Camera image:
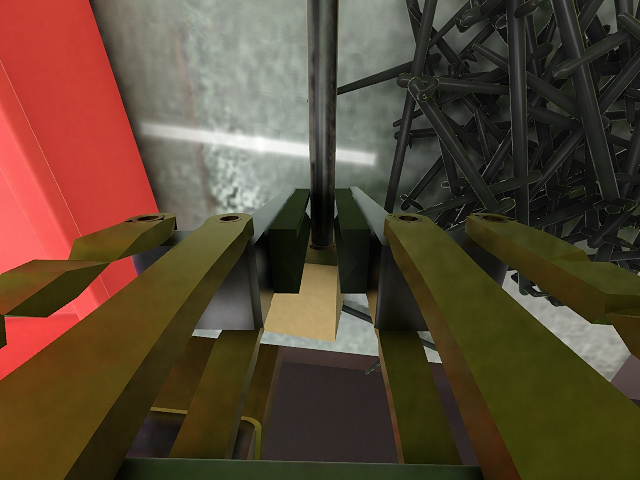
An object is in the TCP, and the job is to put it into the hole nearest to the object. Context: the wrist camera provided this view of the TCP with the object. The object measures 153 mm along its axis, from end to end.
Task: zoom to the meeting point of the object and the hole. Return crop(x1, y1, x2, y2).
crop(280, 170, 380, 270)
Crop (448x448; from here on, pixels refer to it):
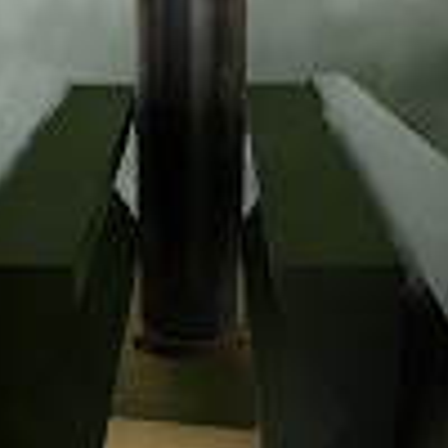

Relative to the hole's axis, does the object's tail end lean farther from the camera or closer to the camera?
Closer

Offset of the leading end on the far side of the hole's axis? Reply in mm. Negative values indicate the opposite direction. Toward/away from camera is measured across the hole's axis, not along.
-2
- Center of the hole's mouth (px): (189, 342)
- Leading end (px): (190, 332)
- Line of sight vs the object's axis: 65.1 deg
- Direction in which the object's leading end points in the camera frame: [0.00, 0.91, 0.41]
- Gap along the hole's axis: 2 mm
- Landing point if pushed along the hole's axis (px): (190, 346)
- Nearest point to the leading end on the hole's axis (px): (189, 327)
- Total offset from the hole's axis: 2 mm
